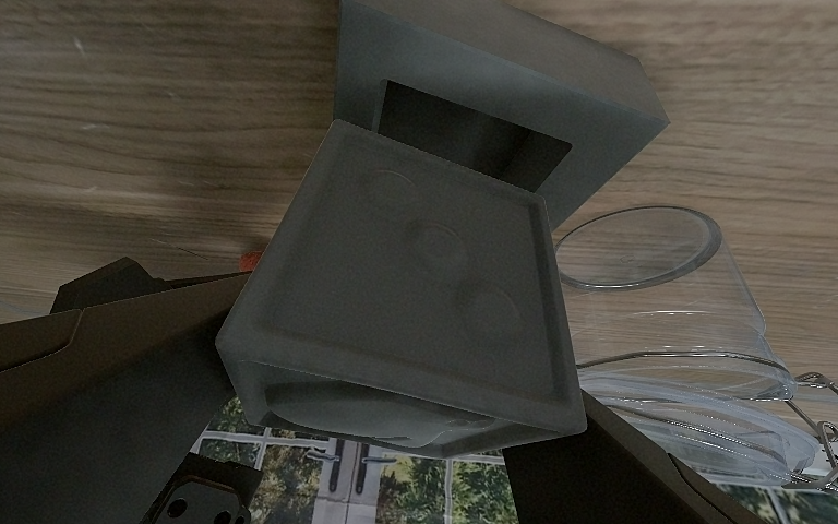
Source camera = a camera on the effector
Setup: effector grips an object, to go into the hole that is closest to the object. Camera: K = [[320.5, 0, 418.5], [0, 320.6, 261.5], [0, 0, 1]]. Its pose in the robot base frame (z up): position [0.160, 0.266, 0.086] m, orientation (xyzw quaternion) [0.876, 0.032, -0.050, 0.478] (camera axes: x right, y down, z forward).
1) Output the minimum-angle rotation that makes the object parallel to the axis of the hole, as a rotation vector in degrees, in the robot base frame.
[5, 0, 0]

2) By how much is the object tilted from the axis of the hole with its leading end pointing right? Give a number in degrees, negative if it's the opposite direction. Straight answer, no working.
0

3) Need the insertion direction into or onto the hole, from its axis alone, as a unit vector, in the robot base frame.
[0.00, 0.00, -1.00]

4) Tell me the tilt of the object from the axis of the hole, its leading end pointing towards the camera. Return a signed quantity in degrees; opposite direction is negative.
-5

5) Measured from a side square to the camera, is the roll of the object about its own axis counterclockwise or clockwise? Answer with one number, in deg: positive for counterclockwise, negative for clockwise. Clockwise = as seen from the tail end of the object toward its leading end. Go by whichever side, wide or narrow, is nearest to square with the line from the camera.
-12

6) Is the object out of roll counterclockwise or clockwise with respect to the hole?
Clockwise

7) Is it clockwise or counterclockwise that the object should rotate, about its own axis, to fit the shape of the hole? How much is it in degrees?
Counterclockwise, 3 degrees
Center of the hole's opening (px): [447, 185]
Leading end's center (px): [411, 230]
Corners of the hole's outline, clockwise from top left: [380, 76], [575, 144], [486, 249], [356, 214]
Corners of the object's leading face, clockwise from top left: [334, 114], [546, 195], [456, 296], [314, 255]
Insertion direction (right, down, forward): [0.12, -0.83, 0.54]
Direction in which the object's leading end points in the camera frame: [0.11, -0.78, 0.61]
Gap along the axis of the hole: 20.9 mm
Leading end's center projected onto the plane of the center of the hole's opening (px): [419, 182]
